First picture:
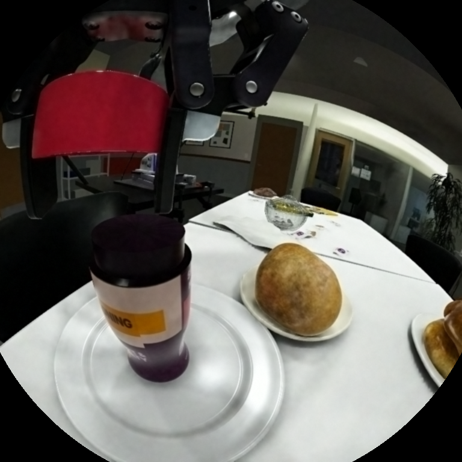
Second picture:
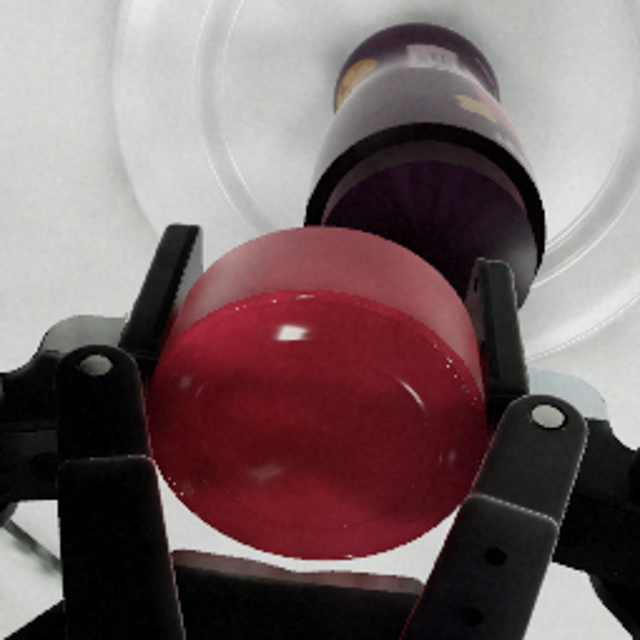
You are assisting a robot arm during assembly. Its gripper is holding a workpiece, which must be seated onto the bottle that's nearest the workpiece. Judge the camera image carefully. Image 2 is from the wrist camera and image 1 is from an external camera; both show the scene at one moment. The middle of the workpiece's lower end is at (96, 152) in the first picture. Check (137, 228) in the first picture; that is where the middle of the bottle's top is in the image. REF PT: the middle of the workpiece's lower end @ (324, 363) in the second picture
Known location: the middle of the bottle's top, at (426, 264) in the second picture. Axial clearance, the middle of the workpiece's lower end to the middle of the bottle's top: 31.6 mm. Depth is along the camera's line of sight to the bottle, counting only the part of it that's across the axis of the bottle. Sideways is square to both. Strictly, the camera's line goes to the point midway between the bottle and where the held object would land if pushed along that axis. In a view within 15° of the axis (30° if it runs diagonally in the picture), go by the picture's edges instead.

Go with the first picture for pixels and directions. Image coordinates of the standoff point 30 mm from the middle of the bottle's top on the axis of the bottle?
(139, 156)

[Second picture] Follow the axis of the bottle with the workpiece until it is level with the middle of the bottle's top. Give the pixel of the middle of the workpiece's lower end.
(335, 274)

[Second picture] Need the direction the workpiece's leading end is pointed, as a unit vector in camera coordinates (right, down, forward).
[0.07, -0.37, 0.92]

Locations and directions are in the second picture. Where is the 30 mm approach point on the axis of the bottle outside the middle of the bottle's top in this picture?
(431, 346)

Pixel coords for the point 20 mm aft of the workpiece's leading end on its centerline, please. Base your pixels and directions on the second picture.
(314, 437)

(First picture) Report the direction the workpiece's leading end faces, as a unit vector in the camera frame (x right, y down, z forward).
[-0.16, 0.92, 0.36]

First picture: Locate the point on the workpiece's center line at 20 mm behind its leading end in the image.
(104, 100)

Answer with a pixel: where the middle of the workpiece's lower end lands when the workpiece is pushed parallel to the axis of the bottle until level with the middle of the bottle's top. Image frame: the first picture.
(99, 234)
